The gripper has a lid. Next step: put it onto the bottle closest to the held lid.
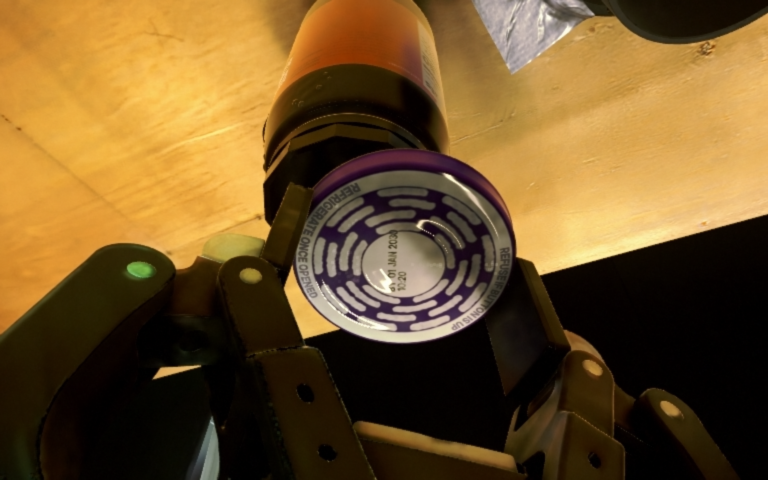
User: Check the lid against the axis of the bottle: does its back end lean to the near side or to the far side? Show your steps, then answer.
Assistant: Leading end at (402, 249)
10 mm back along its center line: (403, 269)
If it were straight, that would be at (403, 274)
The difference has a component of 4.2 px to the near side
At about 2.27 px/mm, that's 4.2 / 2.27 = 1.9 mm
Its back end leans asin(1.9 / 10) = 11° that way, so its leading end points to the far side
Final answer: near side

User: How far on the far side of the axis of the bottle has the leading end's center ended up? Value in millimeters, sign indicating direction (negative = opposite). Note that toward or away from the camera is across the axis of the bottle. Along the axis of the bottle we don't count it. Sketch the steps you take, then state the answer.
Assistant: Leading end at (402, 249), bottle at (352, 213)
Gap along the axis ≈ 17.1 mm
Pushed straight on, it lands at (401, 212)
Its miss has a component of 2.5 px to the near side
Scale that way ≈ 2.24 px/mm
Offset = 2.5 / 2.24 = 1.1 mm
Final answer: -1.1
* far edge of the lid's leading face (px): (397, 327)
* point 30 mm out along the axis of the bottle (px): (346, 282)
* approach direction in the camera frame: [0.01, -0.71, 0.70]
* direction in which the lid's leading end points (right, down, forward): [0.01, -0.57, 0.82]
